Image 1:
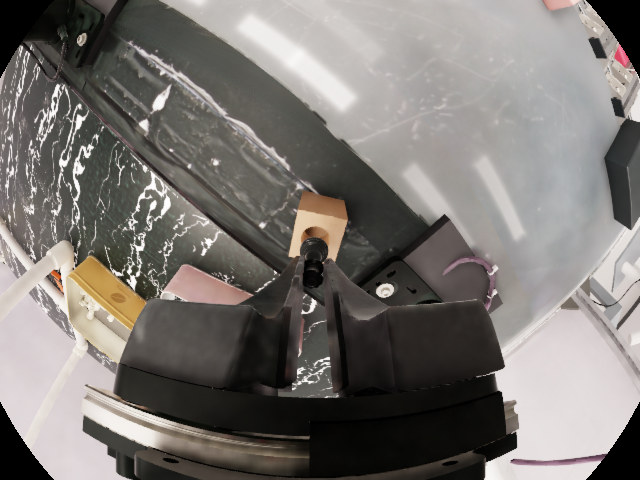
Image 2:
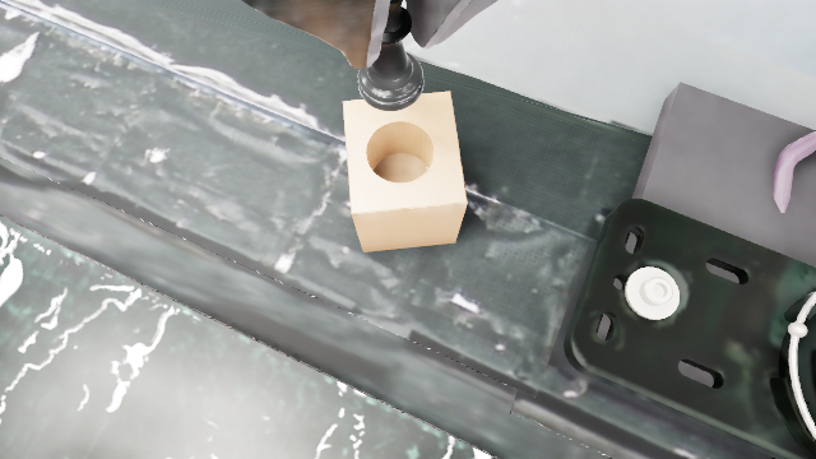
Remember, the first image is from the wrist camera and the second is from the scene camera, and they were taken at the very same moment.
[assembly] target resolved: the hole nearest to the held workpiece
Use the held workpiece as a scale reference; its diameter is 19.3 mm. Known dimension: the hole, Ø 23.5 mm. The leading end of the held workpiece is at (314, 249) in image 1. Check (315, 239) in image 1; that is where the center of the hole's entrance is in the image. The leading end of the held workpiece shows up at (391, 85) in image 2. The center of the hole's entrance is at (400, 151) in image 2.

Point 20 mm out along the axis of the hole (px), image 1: (314, 252)
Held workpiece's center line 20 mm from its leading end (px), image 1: (313, 264)
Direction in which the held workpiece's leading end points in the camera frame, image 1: [0.02, -0.41, 0.91]
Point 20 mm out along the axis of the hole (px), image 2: (399, 122)
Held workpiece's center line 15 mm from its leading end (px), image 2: (388, 49)
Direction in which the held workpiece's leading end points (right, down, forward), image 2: [0.02, 0.37, 0.93]
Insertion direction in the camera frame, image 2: [0.00, 0.31, 0.95]
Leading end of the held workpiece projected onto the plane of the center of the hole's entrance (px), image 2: (393, 132)
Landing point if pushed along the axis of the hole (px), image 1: (315, 230)
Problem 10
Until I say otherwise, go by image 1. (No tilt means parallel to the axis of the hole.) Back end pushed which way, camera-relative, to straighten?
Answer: Away from the camera.
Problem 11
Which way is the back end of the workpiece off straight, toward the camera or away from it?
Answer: Toward the camera, by 4.3°.
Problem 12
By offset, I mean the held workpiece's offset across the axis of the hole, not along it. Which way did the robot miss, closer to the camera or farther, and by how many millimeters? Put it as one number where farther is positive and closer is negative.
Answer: -7.9 mm
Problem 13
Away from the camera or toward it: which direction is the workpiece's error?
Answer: Toward the camera.
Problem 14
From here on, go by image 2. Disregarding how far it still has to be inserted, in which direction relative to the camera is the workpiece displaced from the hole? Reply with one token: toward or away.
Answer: away
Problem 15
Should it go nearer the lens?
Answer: Yes
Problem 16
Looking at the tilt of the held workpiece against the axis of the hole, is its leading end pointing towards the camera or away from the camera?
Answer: Towards
